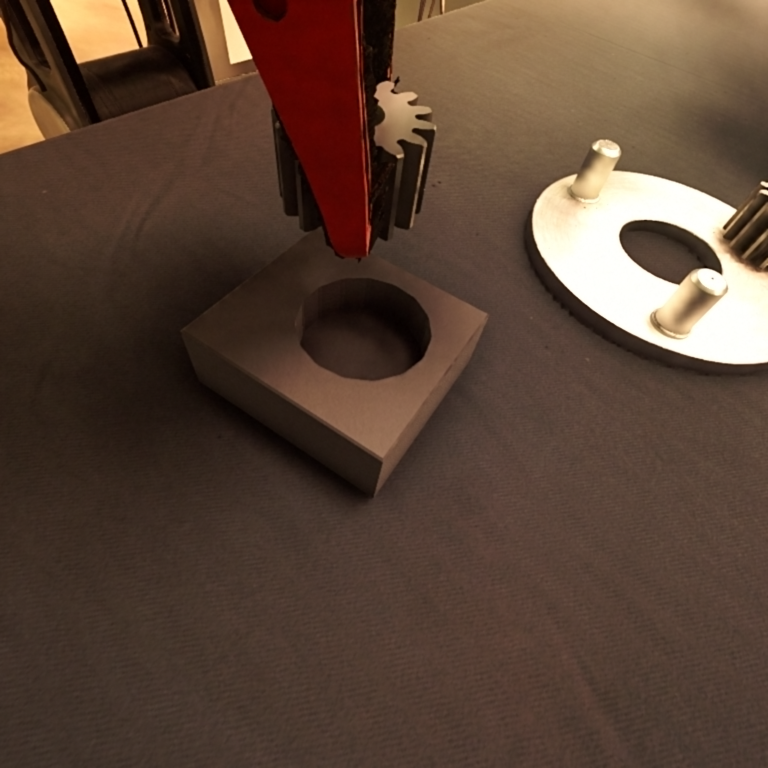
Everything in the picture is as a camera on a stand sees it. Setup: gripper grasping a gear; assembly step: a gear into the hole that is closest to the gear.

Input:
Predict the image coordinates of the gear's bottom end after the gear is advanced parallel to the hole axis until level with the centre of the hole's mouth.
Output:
(347, 268)
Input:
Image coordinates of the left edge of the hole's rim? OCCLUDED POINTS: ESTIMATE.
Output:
(295, 318)
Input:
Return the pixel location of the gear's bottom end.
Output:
(351, 199)
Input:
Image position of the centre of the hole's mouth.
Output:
(364, 324)
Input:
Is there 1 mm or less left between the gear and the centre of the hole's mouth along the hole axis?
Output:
No
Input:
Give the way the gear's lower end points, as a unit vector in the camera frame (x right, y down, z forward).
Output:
[-0.10, 0.54, 0.83]
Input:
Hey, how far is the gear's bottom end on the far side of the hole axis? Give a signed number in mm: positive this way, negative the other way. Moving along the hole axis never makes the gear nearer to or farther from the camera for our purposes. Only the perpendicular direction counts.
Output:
26
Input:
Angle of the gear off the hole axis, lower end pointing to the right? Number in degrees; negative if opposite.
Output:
1.0
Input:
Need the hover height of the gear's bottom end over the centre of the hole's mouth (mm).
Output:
27
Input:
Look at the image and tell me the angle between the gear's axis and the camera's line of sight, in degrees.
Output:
55.0
